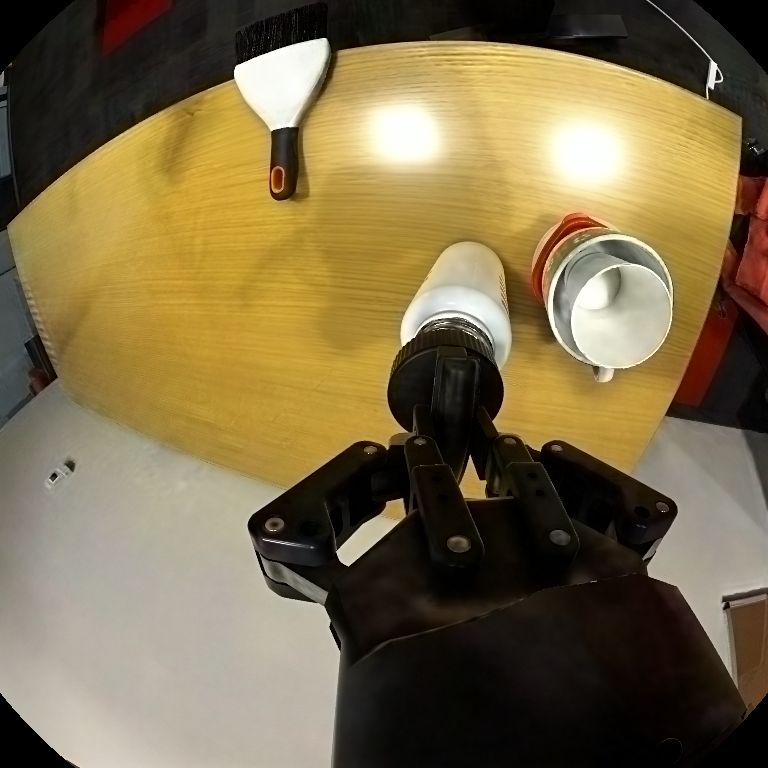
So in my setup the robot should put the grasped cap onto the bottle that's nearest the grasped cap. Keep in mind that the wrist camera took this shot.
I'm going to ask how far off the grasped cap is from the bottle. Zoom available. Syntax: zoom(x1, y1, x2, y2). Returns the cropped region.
zoom(320, 250, 560, 490)
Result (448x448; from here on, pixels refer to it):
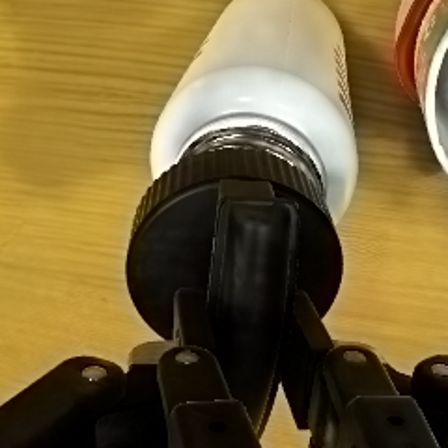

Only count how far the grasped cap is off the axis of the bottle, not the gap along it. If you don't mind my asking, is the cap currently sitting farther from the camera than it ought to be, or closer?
closer

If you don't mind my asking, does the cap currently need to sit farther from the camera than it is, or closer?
farther

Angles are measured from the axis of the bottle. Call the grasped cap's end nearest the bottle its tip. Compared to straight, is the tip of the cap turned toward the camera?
No

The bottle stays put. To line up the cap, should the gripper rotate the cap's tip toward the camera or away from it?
Rotate the tip 4° toward the camera.

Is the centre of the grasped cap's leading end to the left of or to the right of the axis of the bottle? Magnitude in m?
left, 0.0016 m

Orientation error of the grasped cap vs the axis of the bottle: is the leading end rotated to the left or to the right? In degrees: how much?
left, 10°

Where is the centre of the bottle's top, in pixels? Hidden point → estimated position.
(242, 213)

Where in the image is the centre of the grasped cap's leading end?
(231, 239)

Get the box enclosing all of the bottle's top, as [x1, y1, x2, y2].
[168, 143, 318, 275]

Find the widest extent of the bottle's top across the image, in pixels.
154 px

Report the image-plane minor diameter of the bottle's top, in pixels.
130 px

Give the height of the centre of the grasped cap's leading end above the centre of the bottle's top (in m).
0.0287 m

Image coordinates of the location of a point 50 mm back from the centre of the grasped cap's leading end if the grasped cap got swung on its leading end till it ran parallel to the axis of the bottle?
(205, 338)

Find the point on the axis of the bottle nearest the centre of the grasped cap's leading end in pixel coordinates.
(232, 256)

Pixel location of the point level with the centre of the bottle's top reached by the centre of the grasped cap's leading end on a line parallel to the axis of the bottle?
(242, 198)
